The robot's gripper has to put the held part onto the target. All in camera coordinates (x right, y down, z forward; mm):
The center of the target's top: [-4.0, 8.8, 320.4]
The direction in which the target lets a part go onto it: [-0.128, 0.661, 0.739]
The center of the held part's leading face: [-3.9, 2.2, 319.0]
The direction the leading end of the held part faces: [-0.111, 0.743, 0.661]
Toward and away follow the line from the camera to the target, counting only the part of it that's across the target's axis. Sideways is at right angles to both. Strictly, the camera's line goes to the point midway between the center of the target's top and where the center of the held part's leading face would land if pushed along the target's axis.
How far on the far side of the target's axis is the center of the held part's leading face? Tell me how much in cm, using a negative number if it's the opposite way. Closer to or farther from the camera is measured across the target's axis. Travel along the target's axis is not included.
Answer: 0.39

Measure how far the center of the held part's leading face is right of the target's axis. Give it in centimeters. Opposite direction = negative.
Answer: -0.11

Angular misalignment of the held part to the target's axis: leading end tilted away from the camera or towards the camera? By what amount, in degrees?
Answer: towards, 6 degrees

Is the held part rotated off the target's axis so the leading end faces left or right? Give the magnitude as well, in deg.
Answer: right, 2 degrees
